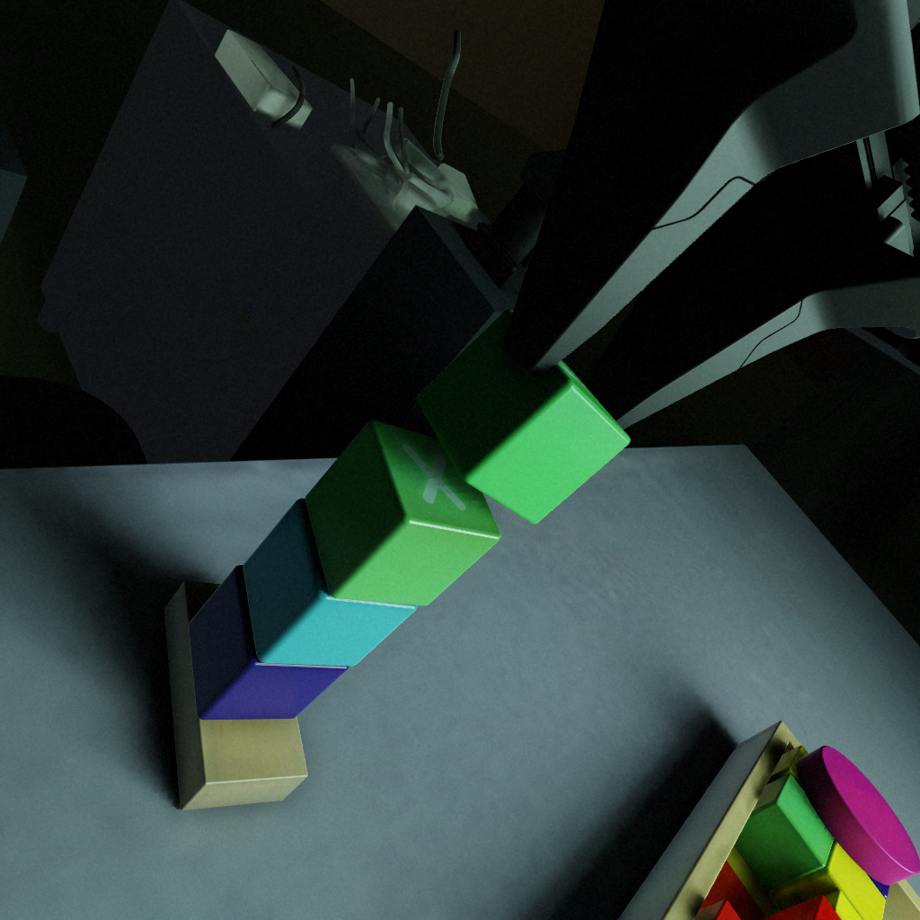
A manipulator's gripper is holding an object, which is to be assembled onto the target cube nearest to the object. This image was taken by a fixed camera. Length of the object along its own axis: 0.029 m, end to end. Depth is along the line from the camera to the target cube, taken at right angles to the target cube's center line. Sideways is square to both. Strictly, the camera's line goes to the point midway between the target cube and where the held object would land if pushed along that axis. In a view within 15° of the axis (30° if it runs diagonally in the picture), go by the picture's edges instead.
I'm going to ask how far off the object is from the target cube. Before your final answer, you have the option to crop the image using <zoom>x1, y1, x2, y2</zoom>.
<zoom>350, 320, 650, 620</zoom>
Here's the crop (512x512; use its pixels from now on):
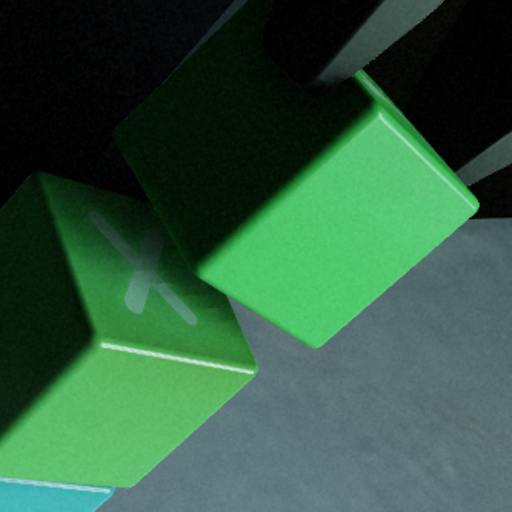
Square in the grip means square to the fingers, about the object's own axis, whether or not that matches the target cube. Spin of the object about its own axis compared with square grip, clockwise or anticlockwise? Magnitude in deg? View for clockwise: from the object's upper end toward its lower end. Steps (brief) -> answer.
Across its lower end, its midline runs from (170, 176) to (259, 318)
Square in the fingers, that would run from (167, 174) to (262, 320)
So it's rolled about 3° clockwise
Answer: Clockwise, 3°
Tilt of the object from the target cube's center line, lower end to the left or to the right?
Left
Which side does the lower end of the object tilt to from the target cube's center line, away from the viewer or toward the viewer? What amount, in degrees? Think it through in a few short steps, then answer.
If it were straight, the object would be seen about 62° from end-on
It's seen about 78° from end-on
Its upper end leans 78 - 62 = 16° away from the viewer, so its lower end points toward the viewer
Answer: Toward, 16°
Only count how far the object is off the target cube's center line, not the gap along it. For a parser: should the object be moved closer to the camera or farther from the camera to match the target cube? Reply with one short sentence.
It should be moved closer to the camera.
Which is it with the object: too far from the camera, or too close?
Too far from the camera, 6.0 mm.
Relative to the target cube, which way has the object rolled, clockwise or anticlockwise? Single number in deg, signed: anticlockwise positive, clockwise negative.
-3
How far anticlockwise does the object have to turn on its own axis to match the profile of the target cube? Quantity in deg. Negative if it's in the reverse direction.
3
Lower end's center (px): (212, 243)
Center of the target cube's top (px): (149, 269)
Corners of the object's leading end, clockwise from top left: (105, 130), (228, 217), (318, 355), (191, 276)
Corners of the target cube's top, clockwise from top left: (30, 163), (193, 211), (266, 373), (95, 342)
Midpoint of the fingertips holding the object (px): (351, 129)
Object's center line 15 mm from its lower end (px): (295, 167)
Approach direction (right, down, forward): [-0.61, 0.63, 0.47]
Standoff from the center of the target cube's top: 6.0 mm
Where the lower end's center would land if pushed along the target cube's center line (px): (184, 271)
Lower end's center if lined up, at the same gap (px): (177, 240)
